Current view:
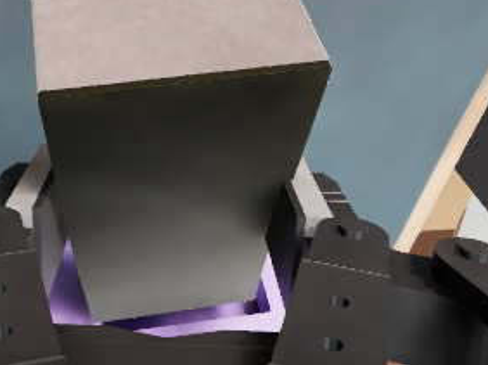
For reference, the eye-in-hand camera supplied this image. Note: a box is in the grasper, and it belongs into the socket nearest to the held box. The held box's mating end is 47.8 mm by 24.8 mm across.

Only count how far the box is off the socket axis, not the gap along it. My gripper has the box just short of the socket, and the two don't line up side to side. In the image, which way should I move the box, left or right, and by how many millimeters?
Right, 3 mm
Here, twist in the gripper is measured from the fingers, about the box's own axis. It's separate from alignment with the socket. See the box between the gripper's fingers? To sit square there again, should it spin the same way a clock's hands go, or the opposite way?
It should spin the same way as a clock's hands, by 10°.
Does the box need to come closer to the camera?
Yes.
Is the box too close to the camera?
No.
